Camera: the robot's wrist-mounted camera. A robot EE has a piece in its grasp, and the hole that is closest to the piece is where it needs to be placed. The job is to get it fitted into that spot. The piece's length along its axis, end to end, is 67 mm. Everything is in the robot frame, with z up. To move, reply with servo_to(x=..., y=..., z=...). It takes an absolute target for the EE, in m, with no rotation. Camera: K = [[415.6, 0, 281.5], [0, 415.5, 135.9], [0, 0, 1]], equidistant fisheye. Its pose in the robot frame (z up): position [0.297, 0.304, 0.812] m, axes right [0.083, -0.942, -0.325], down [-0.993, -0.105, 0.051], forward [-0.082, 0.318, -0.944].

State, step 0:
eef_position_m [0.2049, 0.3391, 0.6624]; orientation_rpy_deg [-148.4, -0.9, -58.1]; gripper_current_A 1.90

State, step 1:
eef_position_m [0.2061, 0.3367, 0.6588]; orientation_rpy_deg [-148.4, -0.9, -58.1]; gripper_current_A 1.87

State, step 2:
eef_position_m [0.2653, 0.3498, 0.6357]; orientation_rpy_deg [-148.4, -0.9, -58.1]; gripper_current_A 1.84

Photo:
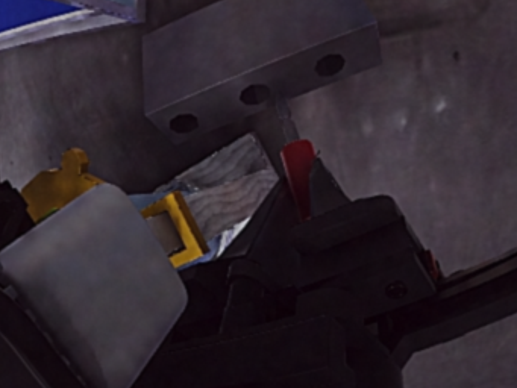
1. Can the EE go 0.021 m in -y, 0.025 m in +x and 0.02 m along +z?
servo_to(x=0.2903, y=0.3288, z=0.6557)

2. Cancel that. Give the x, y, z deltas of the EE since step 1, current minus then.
[0.0592, 0.0131, -0.0231]

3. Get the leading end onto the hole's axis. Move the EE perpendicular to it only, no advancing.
servo_to(x=0.2608, y=0.3597, z=0.6391)
